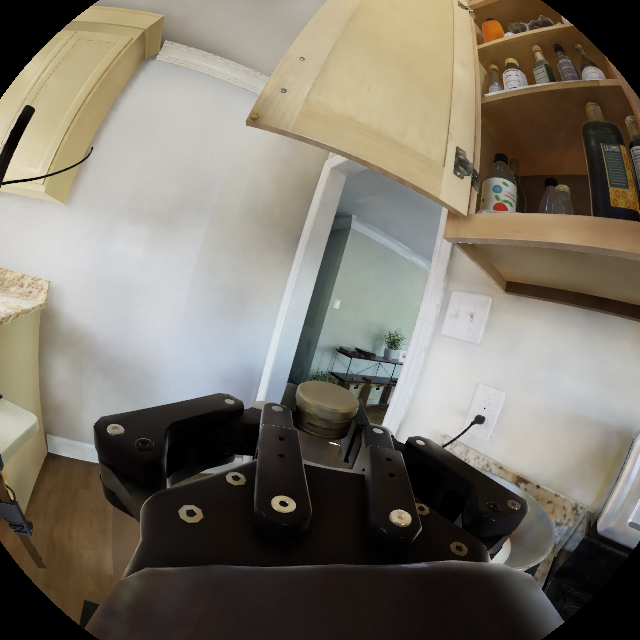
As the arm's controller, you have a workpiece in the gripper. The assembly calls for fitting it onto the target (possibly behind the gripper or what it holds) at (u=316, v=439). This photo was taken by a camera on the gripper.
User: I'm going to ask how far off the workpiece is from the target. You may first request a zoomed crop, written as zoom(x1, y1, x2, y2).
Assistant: zoom(280, 360, 390, 470)
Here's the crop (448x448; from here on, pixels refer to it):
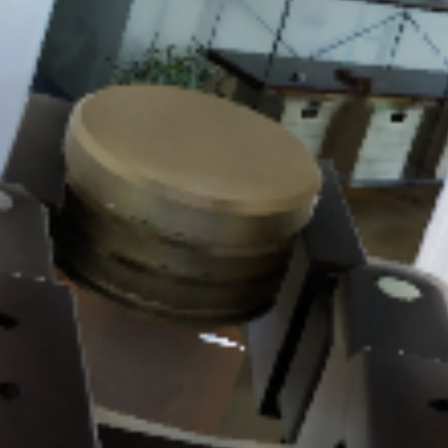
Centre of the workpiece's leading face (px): (163, 255)
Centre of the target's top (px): (148, 323)
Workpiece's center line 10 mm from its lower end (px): (184, 187)
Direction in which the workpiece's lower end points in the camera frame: [-0.25, 0.95, 0.16]
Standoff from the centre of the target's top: 8.0 mm
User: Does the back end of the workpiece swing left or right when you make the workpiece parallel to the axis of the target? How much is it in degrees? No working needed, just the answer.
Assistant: 0°
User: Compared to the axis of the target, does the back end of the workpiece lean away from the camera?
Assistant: No
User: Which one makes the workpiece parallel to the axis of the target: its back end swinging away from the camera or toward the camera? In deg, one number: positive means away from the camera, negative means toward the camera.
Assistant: 6
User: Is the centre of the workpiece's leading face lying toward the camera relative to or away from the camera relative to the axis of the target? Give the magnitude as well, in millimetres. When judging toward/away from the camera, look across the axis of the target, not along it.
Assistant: Away, 3.7 mm
